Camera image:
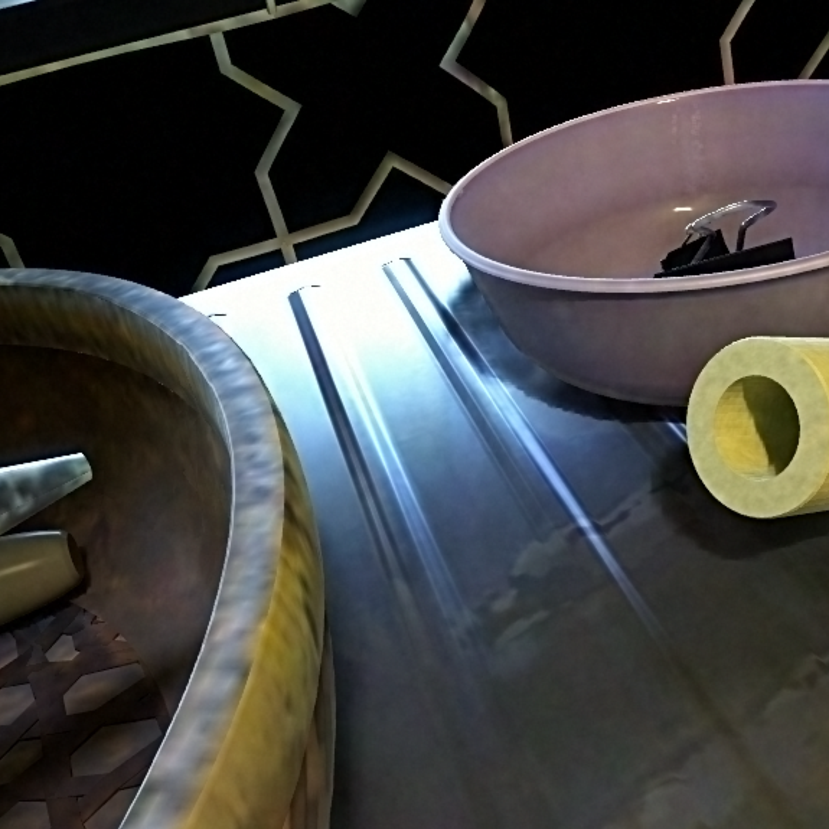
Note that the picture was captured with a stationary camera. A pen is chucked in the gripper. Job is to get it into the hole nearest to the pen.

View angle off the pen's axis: 71°
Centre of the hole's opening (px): (755, 428)
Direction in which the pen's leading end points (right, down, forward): [0.70, -0.33, 0.63]
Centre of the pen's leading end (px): (84, 466)
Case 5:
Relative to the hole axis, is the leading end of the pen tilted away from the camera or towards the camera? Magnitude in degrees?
0°
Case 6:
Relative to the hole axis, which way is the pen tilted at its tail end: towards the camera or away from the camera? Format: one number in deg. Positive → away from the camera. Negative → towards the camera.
0
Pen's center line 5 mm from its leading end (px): (31, 486)
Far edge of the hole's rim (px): (713, 430)
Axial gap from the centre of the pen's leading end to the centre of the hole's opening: 0.100 m
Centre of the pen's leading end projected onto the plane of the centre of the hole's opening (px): (756, 425)
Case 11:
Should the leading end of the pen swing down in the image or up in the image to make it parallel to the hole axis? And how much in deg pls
Down, 18°
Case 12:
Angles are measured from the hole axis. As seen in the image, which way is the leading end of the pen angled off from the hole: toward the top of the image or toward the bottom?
top
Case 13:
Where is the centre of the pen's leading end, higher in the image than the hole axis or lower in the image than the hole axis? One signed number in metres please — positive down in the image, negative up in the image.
0.000
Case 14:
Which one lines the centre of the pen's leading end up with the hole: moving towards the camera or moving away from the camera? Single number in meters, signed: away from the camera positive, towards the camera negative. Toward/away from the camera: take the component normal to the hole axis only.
0.000
